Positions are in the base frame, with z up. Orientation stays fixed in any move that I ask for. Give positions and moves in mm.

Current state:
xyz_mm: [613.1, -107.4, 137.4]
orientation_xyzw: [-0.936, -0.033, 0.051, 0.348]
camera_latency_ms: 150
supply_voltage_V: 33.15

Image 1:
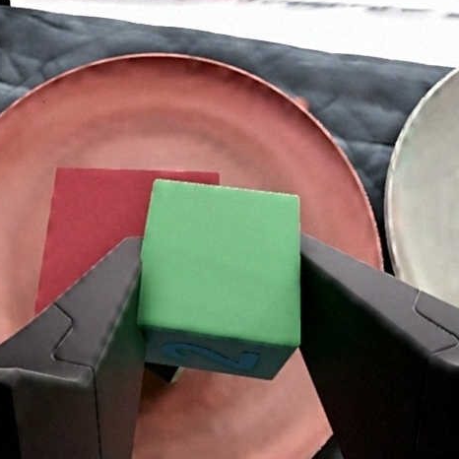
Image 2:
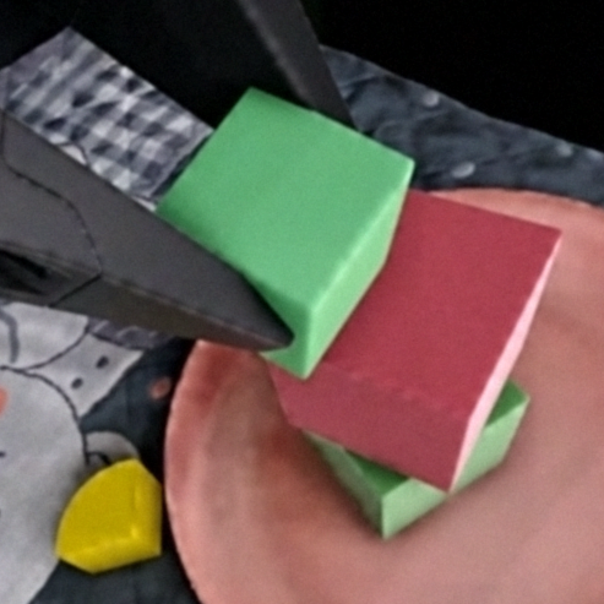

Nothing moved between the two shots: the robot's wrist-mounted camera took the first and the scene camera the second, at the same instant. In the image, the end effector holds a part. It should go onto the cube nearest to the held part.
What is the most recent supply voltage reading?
33.15 V

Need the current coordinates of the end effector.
[613.1, -107.4, 137.4]
